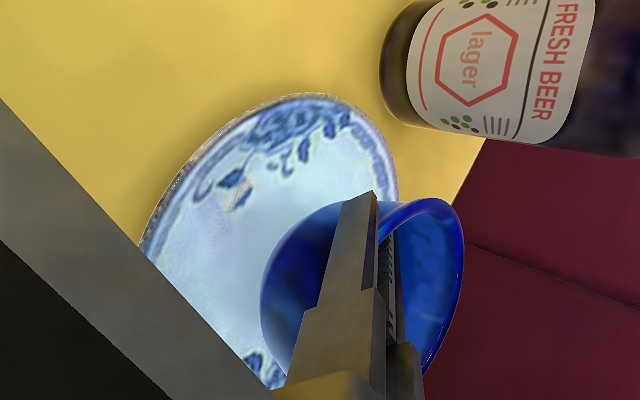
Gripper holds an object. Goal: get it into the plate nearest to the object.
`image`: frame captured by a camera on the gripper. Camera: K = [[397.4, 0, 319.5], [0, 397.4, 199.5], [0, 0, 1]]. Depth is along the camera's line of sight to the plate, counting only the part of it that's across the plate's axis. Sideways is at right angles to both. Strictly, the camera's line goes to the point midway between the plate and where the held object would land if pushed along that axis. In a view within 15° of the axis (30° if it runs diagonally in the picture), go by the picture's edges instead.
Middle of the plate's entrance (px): (303,270)
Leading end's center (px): (309,271)
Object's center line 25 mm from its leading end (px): (349,292)
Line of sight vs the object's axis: 52°
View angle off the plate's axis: 52°
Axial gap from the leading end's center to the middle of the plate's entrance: 3.0 mm

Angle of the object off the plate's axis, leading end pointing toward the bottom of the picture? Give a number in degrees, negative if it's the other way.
-1

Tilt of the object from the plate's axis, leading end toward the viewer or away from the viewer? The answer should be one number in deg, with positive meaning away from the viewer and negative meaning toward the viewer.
1

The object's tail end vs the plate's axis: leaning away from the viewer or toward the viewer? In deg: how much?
1° toward

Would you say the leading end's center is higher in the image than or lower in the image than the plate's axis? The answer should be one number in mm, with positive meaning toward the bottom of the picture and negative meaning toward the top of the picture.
-1.2

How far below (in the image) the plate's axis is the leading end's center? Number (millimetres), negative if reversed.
-1.2

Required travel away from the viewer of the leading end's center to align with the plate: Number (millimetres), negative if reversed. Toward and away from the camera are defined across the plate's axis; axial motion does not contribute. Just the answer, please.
-0.9
